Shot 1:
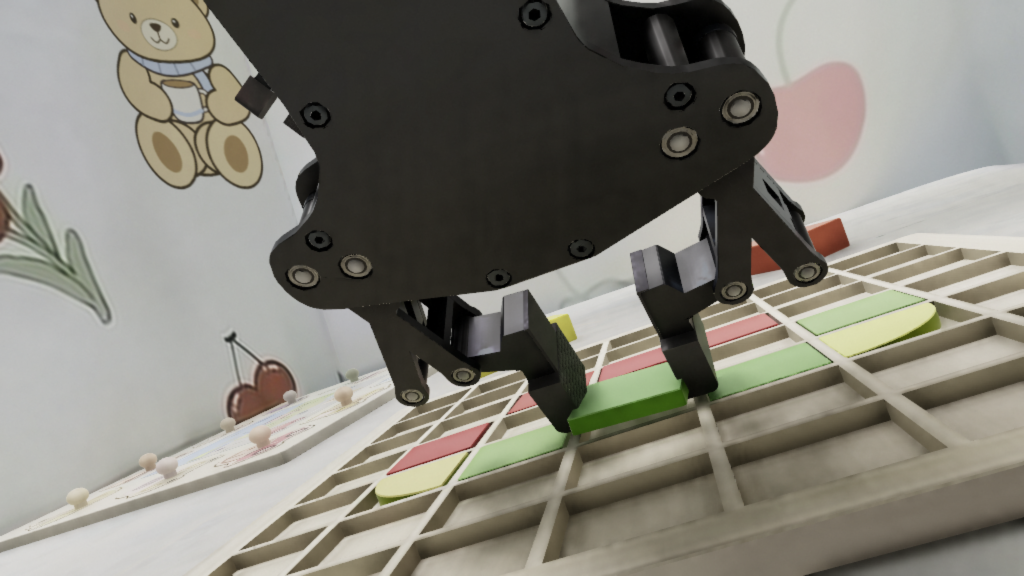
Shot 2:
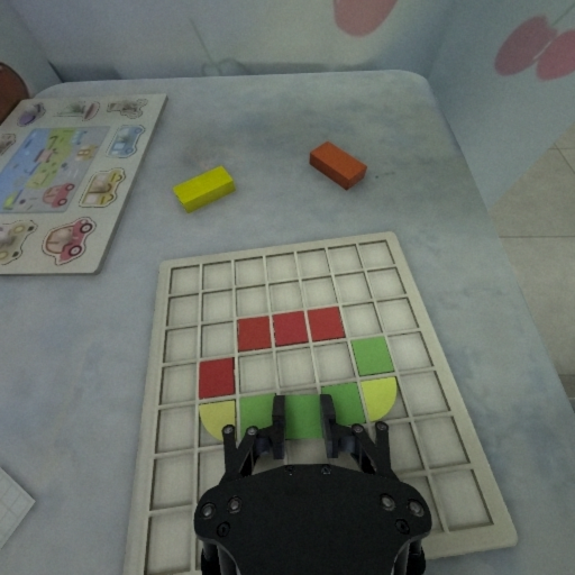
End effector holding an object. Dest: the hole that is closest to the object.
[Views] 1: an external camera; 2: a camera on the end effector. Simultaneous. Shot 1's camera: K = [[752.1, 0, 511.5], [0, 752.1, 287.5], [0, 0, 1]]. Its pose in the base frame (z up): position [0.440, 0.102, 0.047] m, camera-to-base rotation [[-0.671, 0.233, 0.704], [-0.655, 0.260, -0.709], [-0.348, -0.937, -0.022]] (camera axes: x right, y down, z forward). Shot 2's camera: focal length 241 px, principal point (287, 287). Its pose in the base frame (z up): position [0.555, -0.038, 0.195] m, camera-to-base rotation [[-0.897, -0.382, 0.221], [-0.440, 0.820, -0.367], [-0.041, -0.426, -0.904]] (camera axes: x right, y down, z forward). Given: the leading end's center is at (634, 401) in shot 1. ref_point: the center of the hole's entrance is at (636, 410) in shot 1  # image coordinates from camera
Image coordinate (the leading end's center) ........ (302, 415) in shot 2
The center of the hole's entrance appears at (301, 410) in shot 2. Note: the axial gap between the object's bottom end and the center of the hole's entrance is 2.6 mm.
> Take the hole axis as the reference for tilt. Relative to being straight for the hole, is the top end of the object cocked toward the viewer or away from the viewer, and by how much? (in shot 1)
Toward the viewer, 3°
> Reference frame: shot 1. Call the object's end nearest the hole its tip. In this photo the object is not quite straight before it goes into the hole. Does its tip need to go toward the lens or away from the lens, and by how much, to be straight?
Toward the lens, 3°
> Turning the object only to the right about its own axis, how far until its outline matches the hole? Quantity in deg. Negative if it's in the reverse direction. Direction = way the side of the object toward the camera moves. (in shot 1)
7
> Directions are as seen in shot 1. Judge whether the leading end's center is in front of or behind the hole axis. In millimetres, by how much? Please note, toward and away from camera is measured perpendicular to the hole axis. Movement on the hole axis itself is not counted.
in front, 3 mm
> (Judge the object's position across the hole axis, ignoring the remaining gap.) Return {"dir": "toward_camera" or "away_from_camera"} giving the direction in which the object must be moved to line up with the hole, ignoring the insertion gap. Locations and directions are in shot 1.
{"dir": "away_from_camera"}
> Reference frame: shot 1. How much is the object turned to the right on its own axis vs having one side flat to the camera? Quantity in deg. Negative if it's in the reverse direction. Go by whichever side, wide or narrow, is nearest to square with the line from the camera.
-12
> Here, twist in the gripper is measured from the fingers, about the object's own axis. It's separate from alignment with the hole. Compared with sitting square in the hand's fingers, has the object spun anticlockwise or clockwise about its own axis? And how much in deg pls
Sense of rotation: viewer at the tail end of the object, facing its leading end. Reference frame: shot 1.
0°
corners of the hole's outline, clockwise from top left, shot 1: (587, 413), (689, 380), (696, 406), (577, 443)
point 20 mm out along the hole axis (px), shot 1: (607, 329)
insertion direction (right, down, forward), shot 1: [0.35, 0.94, 0.02]
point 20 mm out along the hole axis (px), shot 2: (301, 411)
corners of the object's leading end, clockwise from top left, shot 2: (283, 395), (320, 394), (323, 437), (284, 437)
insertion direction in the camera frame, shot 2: [0.04, 0.43, 0.90]
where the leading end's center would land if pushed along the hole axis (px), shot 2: (302, 415)
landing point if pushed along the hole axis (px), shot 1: (638, 412)
